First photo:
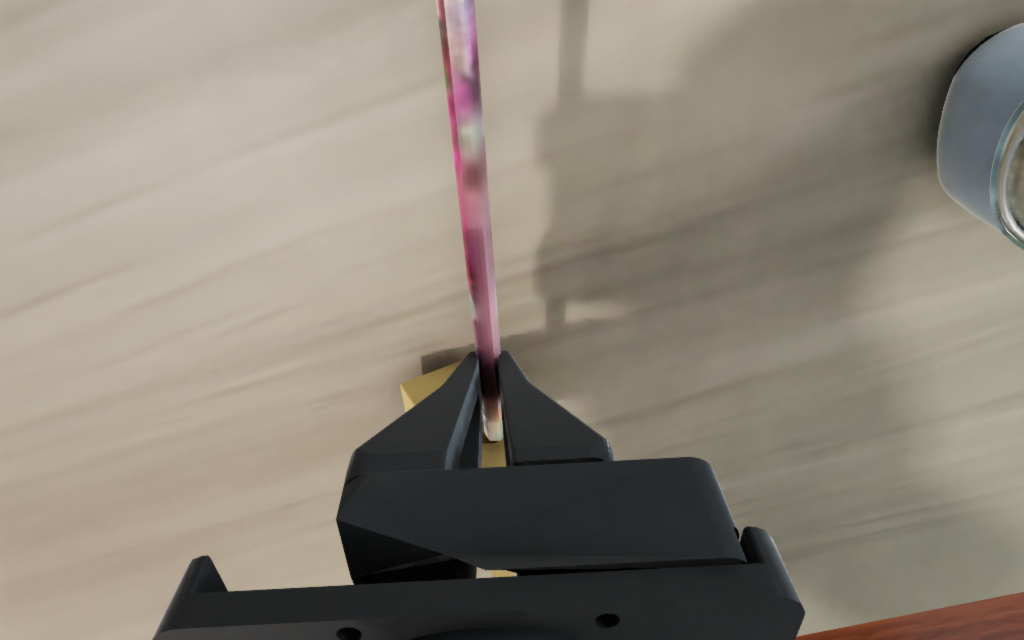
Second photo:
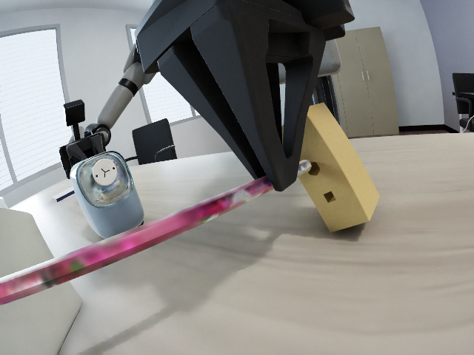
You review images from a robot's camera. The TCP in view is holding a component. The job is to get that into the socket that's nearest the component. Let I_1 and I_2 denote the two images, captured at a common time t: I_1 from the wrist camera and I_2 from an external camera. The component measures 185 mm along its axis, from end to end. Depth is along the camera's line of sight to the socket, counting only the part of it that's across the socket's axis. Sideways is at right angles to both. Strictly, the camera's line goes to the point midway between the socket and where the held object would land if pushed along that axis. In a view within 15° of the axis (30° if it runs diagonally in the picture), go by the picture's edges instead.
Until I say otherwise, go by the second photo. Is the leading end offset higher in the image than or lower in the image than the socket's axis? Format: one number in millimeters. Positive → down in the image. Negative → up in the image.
-3.8

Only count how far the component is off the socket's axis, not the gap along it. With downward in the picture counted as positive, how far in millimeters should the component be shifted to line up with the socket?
+3.8 mm
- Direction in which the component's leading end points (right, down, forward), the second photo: [0.73, -0.27, 0.63]

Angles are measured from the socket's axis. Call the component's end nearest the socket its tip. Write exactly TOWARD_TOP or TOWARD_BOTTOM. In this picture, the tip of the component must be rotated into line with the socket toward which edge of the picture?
TOWARD_TOP

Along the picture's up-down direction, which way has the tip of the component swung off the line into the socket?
Downward
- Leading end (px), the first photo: (495, 433)
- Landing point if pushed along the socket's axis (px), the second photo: (308, 163)
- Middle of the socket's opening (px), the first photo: (489, 434)
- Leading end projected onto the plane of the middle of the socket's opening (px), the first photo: (496, 440)

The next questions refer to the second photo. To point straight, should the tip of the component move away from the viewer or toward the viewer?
toward
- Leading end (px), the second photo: (306, 165)
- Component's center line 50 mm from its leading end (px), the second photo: (249, 191)
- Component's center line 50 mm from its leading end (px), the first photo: (485, 326)
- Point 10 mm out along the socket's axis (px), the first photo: (487, 413)
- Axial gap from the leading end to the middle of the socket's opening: 3.0 mm
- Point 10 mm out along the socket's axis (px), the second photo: (305, 174)
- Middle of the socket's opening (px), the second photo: (312, 168)

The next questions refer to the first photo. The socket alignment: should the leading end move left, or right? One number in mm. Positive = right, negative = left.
-2.1

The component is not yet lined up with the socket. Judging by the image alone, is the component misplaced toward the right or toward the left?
Toward the right
